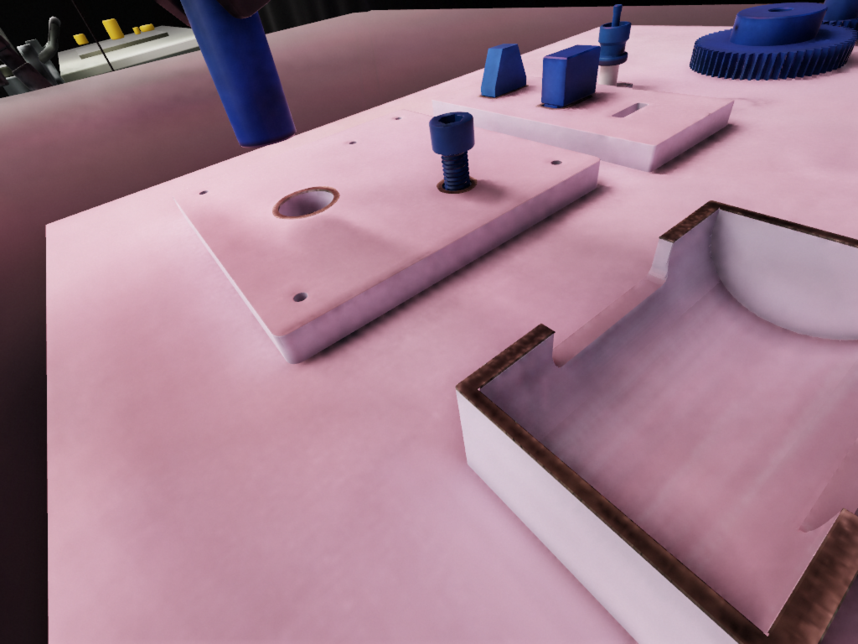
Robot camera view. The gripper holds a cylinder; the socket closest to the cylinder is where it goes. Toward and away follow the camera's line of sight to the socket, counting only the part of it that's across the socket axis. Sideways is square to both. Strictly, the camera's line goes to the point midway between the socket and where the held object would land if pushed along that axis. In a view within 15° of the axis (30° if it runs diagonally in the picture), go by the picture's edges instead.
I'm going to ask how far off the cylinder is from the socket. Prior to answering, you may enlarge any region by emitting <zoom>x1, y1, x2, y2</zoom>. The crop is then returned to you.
<zoom>130, 0, 540, 410</zoom>
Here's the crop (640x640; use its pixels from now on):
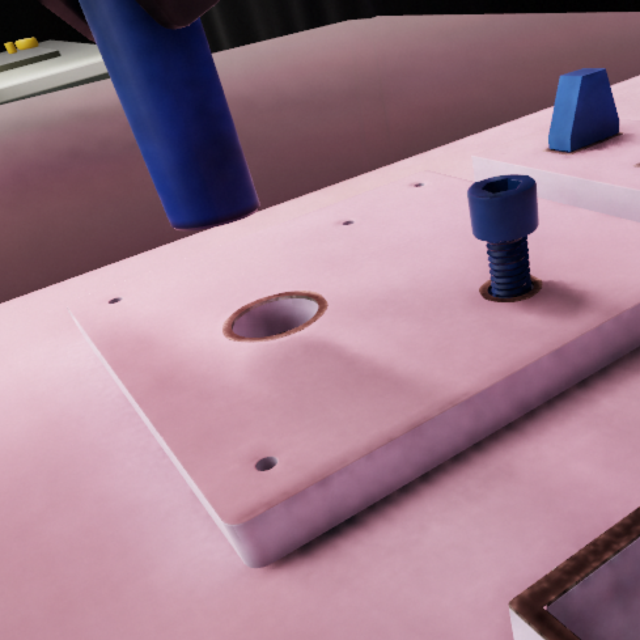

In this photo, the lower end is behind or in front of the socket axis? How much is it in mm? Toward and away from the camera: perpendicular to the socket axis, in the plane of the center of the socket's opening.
In front, 7.5 mm

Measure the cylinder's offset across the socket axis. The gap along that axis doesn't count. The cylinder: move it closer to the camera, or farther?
Farther

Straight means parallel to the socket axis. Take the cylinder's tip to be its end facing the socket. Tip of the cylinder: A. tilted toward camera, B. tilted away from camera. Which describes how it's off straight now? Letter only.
A

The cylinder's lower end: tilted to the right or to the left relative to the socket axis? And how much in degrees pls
Left, 1.1°
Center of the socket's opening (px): [275, 315]
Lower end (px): [217, 217]
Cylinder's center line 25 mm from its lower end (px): [154, 45]
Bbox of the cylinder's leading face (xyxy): [172, 204, 261, 232]
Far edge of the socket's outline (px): [268, 299]
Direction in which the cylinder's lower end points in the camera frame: [0.15, 0.78, 0.61]
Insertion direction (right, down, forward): [0.14, 0.73, 0.66]
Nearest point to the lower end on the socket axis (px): [233, 201]
